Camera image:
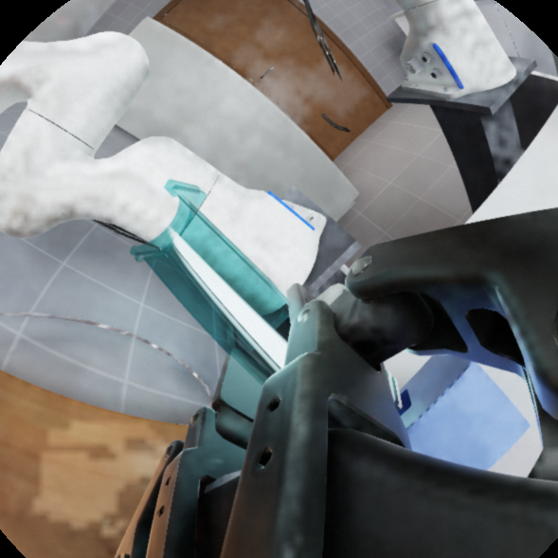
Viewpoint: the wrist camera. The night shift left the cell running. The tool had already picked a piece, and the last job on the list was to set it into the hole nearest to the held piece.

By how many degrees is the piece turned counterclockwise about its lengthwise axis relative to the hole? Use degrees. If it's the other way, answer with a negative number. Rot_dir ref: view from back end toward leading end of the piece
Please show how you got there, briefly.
Across its leading end, its midline runs from (329, 437) to (399, 391)
Matched to the hole, that would run from (328, 441) to (398, 388)
So it's rolled about 9° clockwise
Answer: -9
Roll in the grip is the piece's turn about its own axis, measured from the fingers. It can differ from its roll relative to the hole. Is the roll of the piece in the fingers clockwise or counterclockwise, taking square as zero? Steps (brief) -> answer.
Across its leading end, its midline runs from (329, 437) to (399, 391)
Square in the fingers, that would run from (328, 441) to (398, 388)
So it's rolled about 9° clockwise
Answer: Clockwise
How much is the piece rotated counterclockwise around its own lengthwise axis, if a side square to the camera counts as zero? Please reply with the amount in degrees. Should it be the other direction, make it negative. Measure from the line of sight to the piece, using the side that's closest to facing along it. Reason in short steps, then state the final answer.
Across its leading end, its midline runs from (329, 437) to (399, 391)
Square to the camera, that would run from (330, 449) to (392, 383)
So it's rolled about 28° clockwise
Answer: -28
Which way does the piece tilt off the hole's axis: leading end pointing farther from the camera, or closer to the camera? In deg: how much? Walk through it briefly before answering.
If it were straight, the piece would be seen about 78° from end-on
It's seen about 61° from end-on
Its back end leans 78 - 61 = 17° closer to the camera, so its leading end points farther from the camera
Answer: 17° farther
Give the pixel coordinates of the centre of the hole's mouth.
(373, 428)
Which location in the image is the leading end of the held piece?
(362, 417)
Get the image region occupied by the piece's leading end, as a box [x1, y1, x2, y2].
[325, 378, 402, 453]
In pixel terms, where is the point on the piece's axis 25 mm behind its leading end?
(326, 384)
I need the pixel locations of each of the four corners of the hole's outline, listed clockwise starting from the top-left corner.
(344, 443), (407, 387), (411, 405), (333, 469)
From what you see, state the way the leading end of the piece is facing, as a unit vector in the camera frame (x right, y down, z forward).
[0.71, 0.70, -0.05]
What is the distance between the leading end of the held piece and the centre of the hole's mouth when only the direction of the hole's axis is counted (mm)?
8.8
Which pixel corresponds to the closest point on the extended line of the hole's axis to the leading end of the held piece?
(361, 417)
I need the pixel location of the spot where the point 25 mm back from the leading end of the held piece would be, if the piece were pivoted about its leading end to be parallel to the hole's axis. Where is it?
(325, 381)
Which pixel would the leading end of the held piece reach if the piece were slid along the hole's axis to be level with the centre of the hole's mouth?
(374, 428)
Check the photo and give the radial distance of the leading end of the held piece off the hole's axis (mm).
2.5
